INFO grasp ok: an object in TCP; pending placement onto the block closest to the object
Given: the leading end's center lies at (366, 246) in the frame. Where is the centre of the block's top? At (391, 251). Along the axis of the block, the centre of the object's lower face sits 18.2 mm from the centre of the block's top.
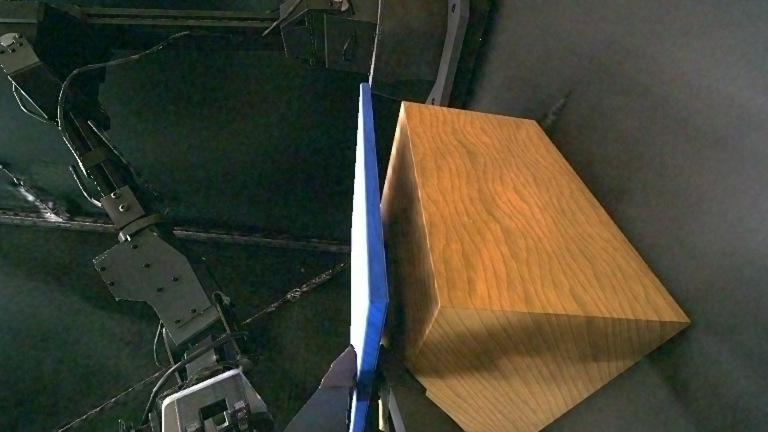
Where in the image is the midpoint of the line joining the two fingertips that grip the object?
(363, 351)
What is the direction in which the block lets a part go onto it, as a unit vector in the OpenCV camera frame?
[0.99, 0.10, 0.14]
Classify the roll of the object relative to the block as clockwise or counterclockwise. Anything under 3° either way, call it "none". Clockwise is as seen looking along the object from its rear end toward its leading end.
none
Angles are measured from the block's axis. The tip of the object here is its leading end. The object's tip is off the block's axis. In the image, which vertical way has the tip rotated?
Up
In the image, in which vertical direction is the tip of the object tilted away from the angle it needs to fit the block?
Up
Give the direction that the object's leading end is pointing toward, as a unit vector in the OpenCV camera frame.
[0.99, 0.04, 0.12]
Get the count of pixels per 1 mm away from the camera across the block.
0.3
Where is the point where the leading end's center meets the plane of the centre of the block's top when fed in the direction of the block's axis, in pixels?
(396, 249)
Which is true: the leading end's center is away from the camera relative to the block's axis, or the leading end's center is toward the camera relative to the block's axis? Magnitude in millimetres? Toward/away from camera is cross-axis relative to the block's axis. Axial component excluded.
Hard to tell from this view: somewhere between 31.0 mm toward and 15.0 mm toward. A closer look or another angle would help.
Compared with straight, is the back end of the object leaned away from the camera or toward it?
Away from the camera
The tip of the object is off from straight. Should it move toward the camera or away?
away
